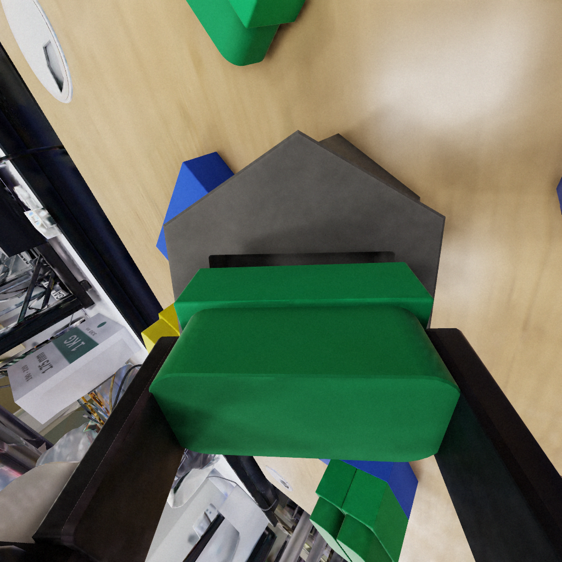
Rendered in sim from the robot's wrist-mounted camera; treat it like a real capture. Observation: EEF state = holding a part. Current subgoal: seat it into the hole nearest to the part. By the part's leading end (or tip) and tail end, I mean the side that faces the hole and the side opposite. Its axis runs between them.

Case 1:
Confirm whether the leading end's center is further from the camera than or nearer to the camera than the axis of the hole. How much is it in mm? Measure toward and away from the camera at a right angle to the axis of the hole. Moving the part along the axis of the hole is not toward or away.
0.4 mm nearer
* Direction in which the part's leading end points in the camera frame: [0.07, -0.50, 0.86]
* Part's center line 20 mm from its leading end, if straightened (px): (300, 335)
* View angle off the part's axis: 36.0 degrees
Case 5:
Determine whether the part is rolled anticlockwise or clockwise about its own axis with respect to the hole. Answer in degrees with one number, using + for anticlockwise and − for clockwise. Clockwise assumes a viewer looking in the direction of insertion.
+1.3
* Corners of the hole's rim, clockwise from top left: (208, 255), (395, 251), (387, 339), (217, 338)
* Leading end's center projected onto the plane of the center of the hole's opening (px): (299, 297)
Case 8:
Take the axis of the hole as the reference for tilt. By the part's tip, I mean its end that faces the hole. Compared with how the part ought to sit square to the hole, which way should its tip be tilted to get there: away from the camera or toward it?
Away from the camera
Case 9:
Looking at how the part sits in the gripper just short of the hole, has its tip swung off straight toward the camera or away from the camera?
Its tip has swung 14.3° toward the camera.
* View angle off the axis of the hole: 19.8 degrees
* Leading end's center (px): (300, 306)
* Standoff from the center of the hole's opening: 9.6 mm
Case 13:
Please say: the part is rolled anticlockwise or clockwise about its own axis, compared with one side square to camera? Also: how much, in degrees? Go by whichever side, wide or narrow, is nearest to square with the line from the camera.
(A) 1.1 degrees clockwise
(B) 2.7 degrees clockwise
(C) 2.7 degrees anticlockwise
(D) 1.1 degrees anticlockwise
C
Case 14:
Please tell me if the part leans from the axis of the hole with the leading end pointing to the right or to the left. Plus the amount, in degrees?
1.3 degrees right
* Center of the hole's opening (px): (299, 298)
